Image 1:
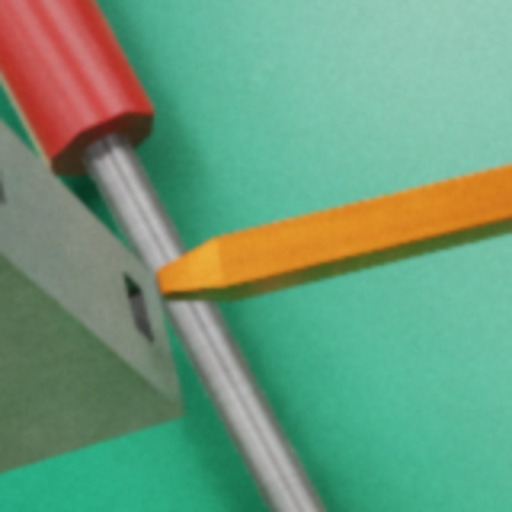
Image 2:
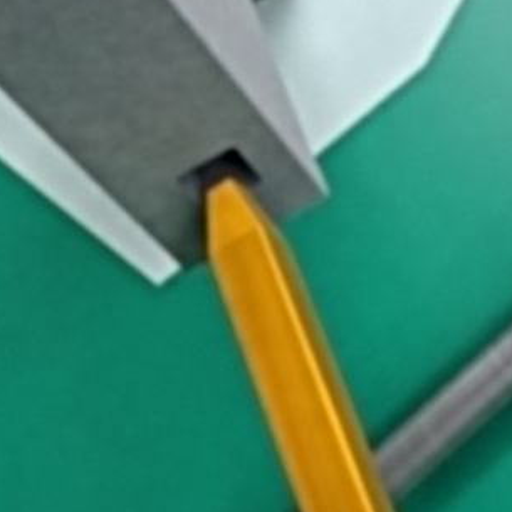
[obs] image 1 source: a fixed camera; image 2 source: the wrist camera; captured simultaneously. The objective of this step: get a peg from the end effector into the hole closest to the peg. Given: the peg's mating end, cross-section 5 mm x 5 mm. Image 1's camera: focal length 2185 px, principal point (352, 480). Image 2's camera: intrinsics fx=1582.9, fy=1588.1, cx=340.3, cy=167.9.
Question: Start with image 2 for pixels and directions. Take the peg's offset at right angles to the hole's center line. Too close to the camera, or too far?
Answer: Too close.
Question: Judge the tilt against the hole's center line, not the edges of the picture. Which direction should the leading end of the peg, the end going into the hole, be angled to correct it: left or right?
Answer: right
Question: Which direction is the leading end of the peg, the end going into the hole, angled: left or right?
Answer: left
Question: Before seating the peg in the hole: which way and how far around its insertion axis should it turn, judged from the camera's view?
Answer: clockwise 5.5°
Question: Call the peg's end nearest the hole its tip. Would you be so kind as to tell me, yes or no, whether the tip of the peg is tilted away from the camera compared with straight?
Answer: No
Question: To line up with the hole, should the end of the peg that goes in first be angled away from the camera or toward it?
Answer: away
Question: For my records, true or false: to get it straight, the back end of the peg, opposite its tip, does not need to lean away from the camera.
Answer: True
